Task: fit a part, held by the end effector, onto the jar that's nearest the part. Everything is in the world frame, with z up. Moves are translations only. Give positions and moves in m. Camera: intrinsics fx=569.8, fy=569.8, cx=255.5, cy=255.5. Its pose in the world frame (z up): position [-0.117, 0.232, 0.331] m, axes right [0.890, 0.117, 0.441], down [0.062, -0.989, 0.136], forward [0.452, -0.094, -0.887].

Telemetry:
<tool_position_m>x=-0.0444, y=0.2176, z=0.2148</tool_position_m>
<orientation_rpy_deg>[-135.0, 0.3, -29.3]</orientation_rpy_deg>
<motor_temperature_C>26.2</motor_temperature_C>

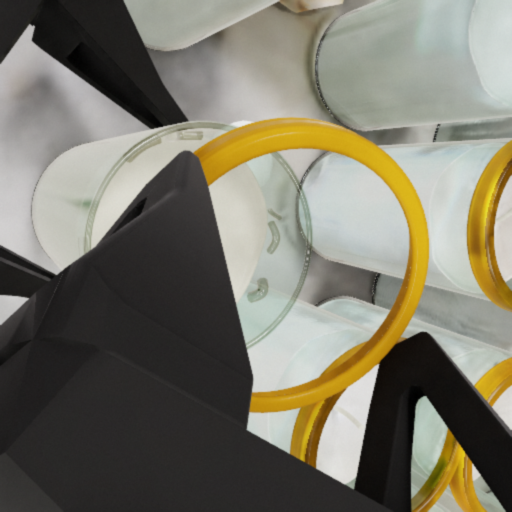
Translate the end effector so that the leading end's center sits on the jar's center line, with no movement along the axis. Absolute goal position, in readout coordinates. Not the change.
x=-0.0542, y=0.2198, z=0.2148
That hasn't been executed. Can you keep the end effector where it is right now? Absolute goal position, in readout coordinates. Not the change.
x=-0.0444, y=0.2176, z=0.2148
